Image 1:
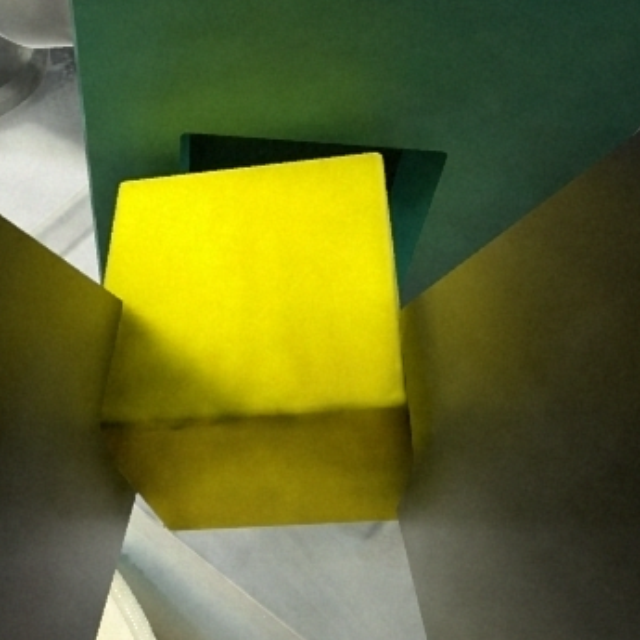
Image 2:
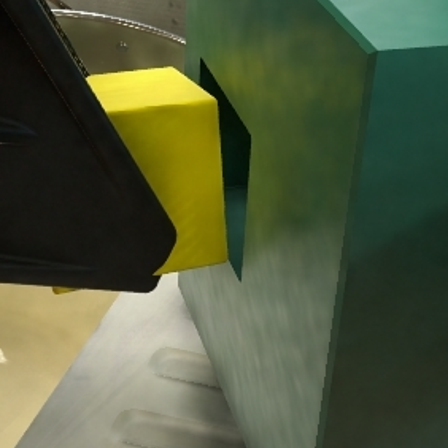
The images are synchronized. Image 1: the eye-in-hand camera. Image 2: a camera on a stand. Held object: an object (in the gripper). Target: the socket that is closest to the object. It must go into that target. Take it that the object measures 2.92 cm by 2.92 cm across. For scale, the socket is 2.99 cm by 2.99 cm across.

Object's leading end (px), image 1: [270, 244]
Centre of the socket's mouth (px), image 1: [300, 228]
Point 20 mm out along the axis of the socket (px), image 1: [301, 370]
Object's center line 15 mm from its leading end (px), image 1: [269, 352]
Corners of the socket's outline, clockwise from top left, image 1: [180, 132], [449, 151], [395, 304], [178, 290]
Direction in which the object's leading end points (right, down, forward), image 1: [0.01, -0.78, 0.63]
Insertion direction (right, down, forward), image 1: [0.02, -0.76, 0.65]
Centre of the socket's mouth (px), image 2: [220, 167]
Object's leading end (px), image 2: [200, 160]
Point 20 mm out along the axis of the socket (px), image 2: [106, 181]
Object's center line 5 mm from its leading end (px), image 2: [172, 164]
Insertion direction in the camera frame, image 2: [0.91, -0.11, 0.41]
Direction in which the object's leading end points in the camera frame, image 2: [0.91, -0.14, 0.40]
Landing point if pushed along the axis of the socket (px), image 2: [214, 158]
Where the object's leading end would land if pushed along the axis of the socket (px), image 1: [271, 227]
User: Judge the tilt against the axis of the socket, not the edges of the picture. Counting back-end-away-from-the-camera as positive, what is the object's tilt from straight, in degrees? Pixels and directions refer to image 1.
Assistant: 2 degrees
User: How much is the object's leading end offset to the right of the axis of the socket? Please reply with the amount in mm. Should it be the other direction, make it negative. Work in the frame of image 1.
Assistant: -3.6
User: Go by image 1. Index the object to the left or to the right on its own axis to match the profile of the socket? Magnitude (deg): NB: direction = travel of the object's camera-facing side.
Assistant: 15° right
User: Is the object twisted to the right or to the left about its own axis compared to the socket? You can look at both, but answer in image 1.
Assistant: Left
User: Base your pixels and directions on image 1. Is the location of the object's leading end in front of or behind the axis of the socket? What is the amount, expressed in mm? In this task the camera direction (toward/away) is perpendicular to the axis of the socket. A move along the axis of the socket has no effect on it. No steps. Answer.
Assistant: 0.1 mm in front
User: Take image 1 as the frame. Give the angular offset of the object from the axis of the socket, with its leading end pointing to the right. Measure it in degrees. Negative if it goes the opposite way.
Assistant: 0
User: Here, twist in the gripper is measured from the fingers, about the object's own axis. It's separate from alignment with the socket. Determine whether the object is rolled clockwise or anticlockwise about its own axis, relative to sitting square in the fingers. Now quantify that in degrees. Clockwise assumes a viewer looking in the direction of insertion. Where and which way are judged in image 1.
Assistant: 10° anticlockwise
